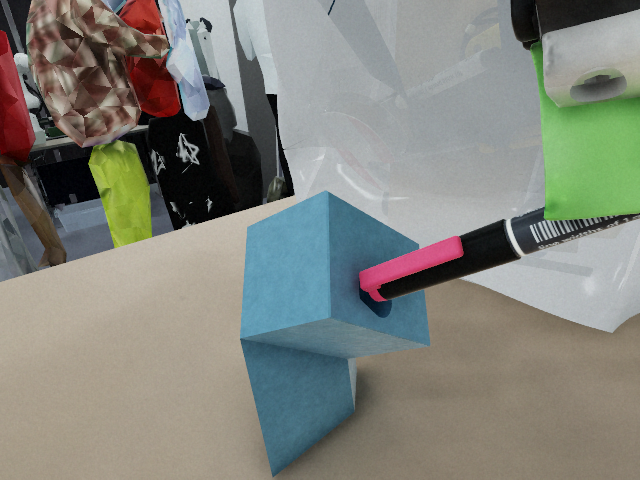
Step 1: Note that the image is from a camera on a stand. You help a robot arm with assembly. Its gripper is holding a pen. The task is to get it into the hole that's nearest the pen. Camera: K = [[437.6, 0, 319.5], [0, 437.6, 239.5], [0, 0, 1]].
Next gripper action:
Tilt the pen's rear end 4 deg toward the bottom of the picture, pivoting on its leading end. Move the pen 2.8 mm toward the bottom of the picture and 5.2 mm to the far side. Then push it straight in.
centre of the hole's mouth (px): [376, 293]
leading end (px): [371, 285]
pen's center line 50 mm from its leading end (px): [531, 229]
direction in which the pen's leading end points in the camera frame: [-0.74, 0.34, 0.58]
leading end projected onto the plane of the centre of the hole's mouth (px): [365, 287]
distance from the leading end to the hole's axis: 5.8 mm
